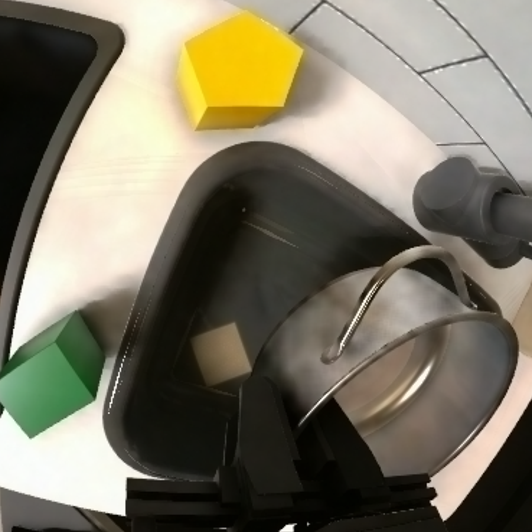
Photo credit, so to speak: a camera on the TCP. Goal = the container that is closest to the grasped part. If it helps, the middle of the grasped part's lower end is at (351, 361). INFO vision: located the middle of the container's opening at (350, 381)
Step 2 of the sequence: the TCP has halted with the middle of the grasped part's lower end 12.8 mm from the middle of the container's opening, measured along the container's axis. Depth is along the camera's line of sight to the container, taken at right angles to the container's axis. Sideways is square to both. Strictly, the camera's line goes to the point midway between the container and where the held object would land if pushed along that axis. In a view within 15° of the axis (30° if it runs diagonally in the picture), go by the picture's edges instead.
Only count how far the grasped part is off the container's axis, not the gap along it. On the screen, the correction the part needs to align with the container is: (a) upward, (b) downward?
(b) downward

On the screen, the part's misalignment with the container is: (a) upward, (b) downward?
(a) upward

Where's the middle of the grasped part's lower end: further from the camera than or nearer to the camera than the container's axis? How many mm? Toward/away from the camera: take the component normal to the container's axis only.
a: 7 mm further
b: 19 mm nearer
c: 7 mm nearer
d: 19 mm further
b

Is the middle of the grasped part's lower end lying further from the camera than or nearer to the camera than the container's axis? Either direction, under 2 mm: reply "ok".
Nearer

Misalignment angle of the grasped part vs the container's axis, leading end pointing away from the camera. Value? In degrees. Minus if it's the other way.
-11

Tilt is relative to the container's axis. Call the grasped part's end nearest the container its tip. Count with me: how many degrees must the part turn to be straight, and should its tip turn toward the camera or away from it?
11 degrees, away from the camera.
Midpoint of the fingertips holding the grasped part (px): (275, 398)
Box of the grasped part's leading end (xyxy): [258, 274, 427, 428]
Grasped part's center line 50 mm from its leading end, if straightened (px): (412, 414)
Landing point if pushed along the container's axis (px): (339, 351)
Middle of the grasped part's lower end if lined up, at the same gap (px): (361, 391)
